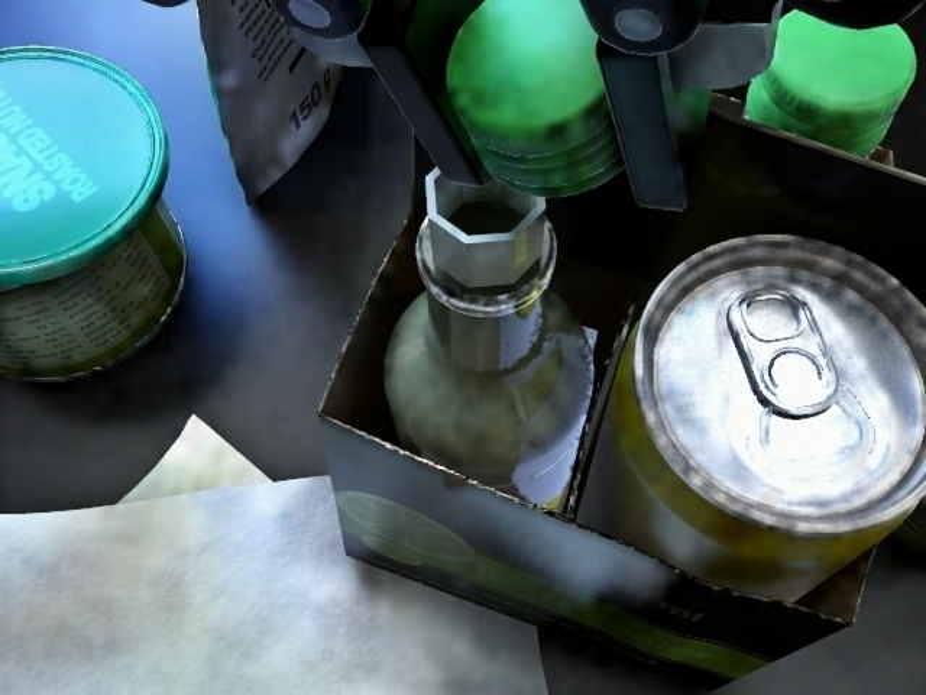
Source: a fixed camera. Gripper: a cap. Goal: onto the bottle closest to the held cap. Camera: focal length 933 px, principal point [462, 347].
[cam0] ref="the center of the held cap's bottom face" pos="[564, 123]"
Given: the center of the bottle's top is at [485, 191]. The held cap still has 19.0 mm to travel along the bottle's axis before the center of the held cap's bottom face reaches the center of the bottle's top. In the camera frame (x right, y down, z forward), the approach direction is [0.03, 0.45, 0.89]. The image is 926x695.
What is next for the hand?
Tilt the cap's top 16 degrees right and 7 degrees to the far side, pivoting on its lower end. Shift the cap 11.6 mm left and 1.4 mm to the far side. Then guide it straight on.
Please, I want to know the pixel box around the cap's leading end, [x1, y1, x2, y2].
[480, 49, 653, 202]
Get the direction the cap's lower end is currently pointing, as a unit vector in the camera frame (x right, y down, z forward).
[0.31, 0.33, 0.89]
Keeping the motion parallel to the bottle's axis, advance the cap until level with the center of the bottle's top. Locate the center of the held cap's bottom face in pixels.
[556, 200]
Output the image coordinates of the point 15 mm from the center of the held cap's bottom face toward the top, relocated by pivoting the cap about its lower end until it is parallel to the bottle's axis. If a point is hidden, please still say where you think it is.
[571, 47]
